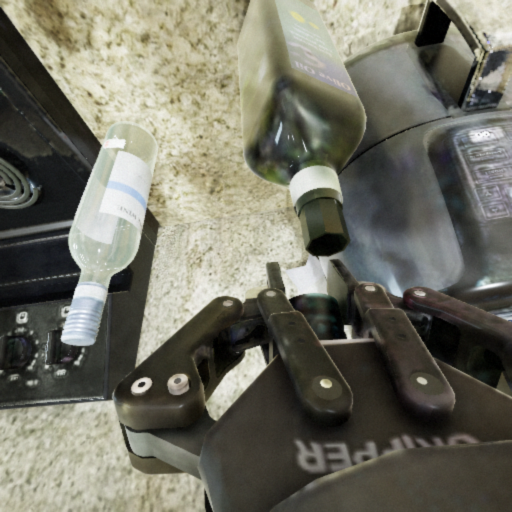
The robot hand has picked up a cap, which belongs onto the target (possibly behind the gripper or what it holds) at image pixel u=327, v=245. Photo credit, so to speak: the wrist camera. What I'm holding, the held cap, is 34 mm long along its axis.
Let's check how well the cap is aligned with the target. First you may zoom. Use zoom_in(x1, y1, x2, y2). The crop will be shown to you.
zoom_in(230, 210, 390, 370)
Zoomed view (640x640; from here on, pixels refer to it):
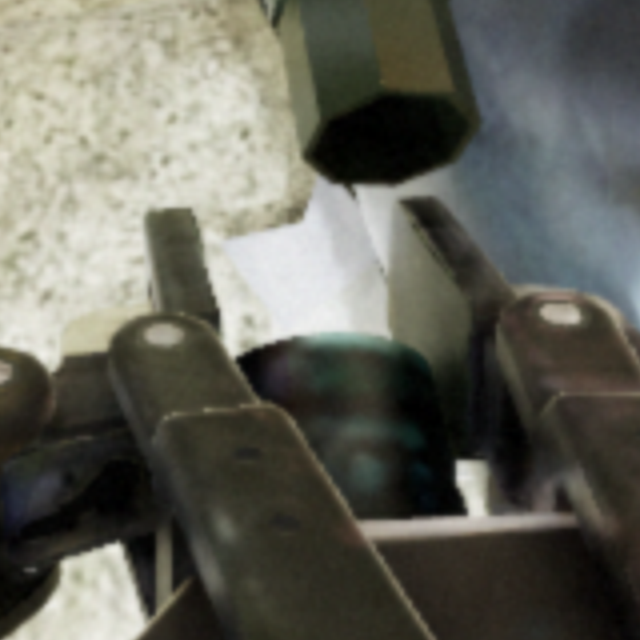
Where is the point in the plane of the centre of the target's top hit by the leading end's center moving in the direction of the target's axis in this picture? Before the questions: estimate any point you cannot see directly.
(280, 177)
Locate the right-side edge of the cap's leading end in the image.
(433, 374)
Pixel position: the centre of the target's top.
(389, 141)
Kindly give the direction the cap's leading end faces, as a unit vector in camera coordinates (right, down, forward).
[-0.04, -0.76, 0.65]
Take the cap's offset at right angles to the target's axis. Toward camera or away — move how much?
4.0 mm toward the camera.
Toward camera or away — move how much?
4.0 mm toward the camera.
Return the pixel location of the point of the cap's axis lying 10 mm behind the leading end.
(328, 463)
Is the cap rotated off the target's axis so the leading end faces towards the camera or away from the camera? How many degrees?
away, 8.1 degrees
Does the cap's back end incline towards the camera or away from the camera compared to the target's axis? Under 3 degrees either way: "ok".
towards
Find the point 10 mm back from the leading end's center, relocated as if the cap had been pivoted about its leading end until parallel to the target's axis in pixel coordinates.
(328, 467)
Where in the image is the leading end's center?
(316, 394)
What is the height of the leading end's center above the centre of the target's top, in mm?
34.7 mm
